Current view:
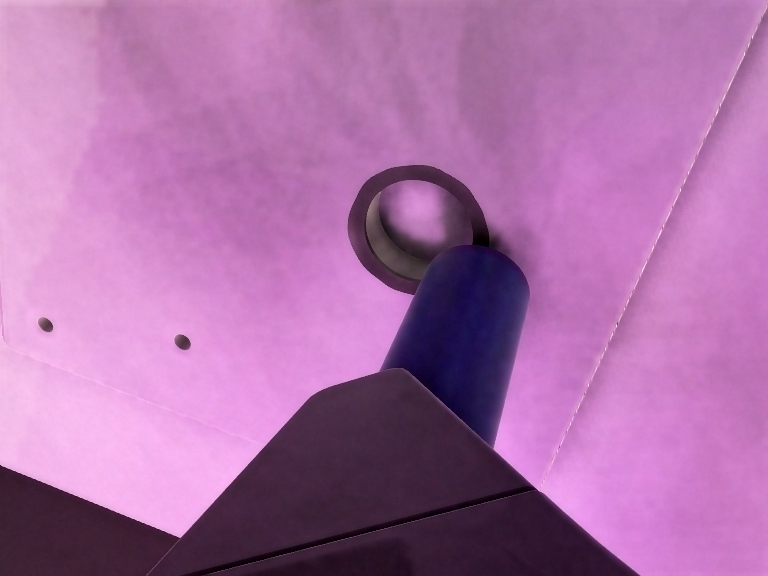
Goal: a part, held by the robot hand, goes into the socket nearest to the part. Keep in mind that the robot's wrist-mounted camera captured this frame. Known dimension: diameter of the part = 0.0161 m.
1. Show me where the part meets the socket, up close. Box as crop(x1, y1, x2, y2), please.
crop(330, 90, 760, 520)
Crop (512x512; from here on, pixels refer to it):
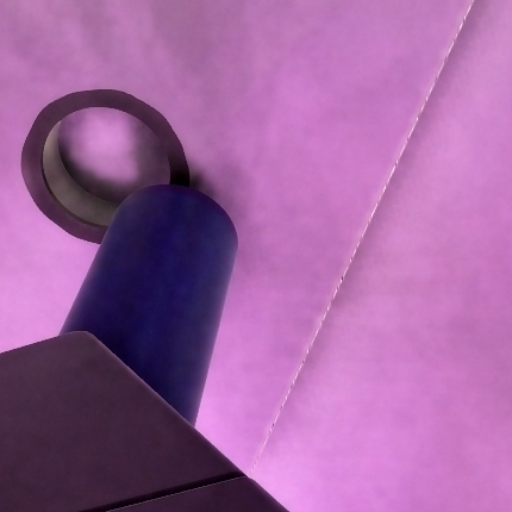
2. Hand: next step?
Swing the part's back end 6.0° towards the camera, pivoting on its leading end. Shift the part 11.6 mm left and 2.3 mm towards the camera. Then slide it straight in.
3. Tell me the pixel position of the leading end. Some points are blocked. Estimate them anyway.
(174, 237)
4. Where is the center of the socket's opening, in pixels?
(104, 170)
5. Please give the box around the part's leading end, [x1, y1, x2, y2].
[112, 182, 238, 289]
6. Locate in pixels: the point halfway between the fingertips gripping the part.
(90, 441)
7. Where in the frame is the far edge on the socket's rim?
(81, 222)
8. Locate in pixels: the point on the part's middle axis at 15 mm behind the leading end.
(148, 311)
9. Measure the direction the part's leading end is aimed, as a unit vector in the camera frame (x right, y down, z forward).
[0.29, -0.55, 0.78]
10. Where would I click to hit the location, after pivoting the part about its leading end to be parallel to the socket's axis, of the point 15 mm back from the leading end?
(151, 300)
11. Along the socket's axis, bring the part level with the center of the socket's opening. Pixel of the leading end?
(179, 222)
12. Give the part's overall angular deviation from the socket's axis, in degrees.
6.1
